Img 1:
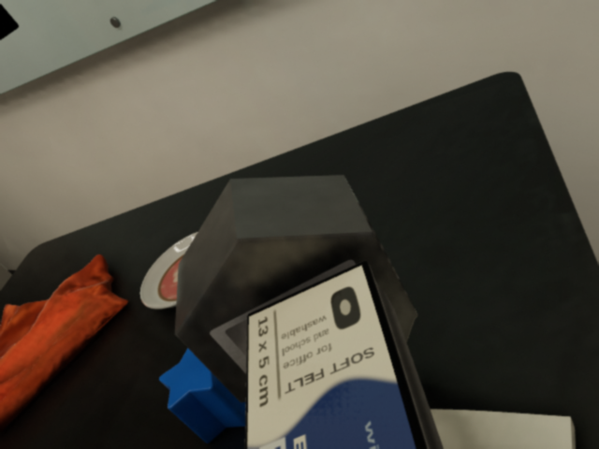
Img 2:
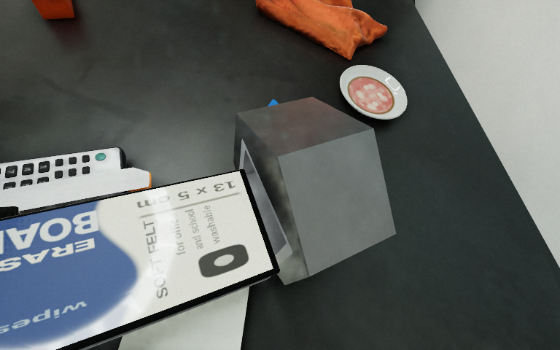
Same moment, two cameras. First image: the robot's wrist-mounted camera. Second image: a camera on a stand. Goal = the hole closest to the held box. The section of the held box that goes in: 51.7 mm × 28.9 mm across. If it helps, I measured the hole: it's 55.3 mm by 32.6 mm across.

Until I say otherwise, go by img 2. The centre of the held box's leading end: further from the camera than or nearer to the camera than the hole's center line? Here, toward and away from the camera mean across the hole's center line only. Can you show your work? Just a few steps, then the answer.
Img 2: leading end at (256, 224), hole at (260, 203)
Img 1: leading end at (321, 311), hole at (300, 325)
Let g be the gap along the axis, d the offset away from img 2's camera, and s the offset downward in img 2
s ≈ 9.7 mm
In img 2 it looks 5.3 mm out along the axis: 0.97 g + 0.23 d - 0.01 s = 5.3
In img 1 it looks -3.5 mm out along the axis: 0.69 g + 0.72 d - 0.04 s = -3.5
Solving: g = 8.5 mm, d = -12.5 mm
=> Nearer

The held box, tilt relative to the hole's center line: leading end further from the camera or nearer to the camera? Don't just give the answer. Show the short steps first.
If it were straight, the held box would be seen about 79° from end-on
It's seen about 76° from end-on
Its rear end leans 79 - 76 = 3° nearer to the camera, so its leading end points further from the camera
=> Further

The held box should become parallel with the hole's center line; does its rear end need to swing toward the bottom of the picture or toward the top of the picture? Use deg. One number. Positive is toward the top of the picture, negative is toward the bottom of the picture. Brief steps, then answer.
Leading end at (256, 224)
50 mm back along its center line: (148, 257)
If it were straight, that would be at (151, 265)
The difference has a component of 8.5 px toward the top of the picture
At about 2.32 px/mm, that's 8.5 / 2.32 = 3.7 mm
Its rear end leans asin(3.7 / 50) = 4° that way, so its leading end points toward the bottom of the picture
=> -4
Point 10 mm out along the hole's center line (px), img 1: (304, 342)
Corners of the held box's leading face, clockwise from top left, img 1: (245, 312), (366, 257), (395, 310), (280, 359)
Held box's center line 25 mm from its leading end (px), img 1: (329, 357)
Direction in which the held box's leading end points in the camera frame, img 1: [-0.08, -0.51, 0.86]
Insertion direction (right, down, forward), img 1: [-0.16, -0.53, 0.84]
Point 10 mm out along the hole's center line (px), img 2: (244, 209)
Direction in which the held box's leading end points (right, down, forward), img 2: [0.91, -0.21, 0.37]
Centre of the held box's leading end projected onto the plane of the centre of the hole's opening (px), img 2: (272, 218)
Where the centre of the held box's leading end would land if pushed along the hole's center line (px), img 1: (317, 297)
